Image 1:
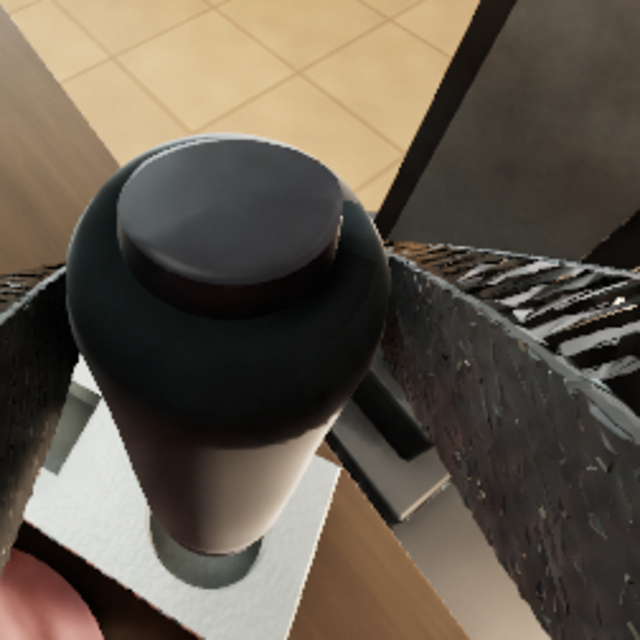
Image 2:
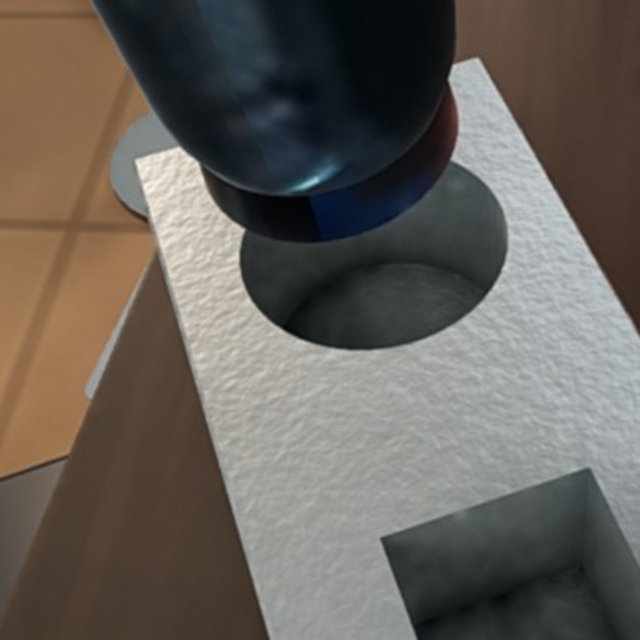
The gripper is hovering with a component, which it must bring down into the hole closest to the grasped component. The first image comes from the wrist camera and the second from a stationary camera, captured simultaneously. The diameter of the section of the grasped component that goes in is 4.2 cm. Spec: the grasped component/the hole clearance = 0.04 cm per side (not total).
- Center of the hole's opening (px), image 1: (208, 510)
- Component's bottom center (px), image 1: (213, 485)
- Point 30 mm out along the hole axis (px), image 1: (210, 497)
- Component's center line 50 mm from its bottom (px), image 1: (216, 425)
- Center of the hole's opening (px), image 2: (372, 242)
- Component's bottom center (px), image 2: (329, 141)
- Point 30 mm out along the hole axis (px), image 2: (348, 94)
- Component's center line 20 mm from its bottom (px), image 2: (295, 35)
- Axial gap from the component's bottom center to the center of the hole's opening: 23.5 mm
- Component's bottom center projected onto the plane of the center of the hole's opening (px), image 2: (351, 253)
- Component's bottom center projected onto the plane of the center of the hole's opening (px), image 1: (211, 497)

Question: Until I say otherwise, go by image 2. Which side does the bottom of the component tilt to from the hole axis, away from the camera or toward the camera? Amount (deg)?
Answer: Away, 4°

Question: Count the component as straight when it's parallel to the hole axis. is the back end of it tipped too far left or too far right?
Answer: left

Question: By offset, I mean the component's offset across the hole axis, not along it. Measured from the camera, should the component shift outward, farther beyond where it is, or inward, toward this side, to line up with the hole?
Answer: Outward

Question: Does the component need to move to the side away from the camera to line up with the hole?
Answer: Yes

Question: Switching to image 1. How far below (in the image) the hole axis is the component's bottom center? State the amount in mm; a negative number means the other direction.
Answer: -3.8

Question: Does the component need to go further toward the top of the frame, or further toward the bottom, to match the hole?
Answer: Further toward the bottom

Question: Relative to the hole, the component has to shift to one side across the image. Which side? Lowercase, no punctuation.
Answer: left

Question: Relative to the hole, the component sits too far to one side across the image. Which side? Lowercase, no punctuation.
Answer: right
